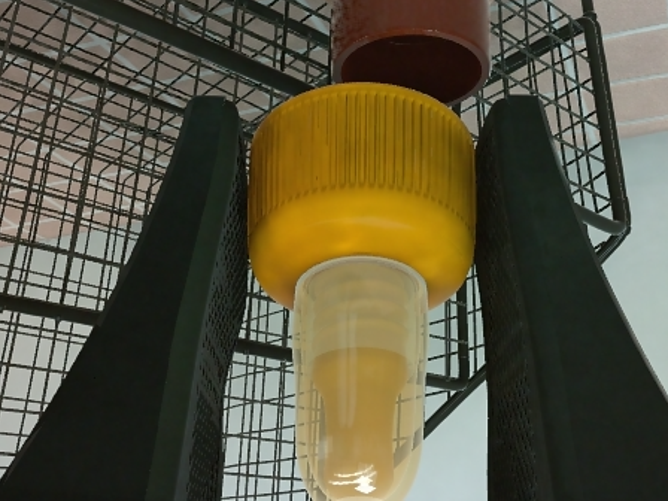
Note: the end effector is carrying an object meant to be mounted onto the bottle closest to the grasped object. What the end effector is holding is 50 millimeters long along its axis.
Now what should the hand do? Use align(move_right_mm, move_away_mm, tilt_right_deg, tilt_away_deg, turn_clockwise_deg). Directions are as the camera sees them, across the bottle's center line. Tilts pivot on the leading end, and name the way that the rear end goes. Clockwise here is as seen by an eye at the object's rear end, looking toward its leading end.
align(7.3, -0.4, -1, 12, 0)
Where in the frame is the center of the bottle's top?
(411, 74)
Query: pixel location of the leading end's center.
(362, 157)
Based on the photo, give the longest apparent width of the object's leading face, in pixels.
224
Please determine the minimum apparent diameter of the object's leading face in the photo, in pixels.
139
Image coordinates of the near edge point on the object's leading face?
(359, 79)
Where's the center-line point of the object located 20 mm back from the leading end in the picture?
(362, 277)
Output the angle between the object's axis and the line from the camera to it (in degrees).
52
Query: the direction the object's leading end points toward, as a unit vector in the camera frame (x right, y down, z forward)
[-0.02, -0.77, 0.63]
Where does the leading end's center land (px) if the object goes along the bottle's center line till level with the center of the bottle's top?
(363, 76)
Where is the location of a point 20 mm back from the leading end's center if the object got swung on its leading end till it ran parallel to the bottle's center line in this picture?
(361, 290)
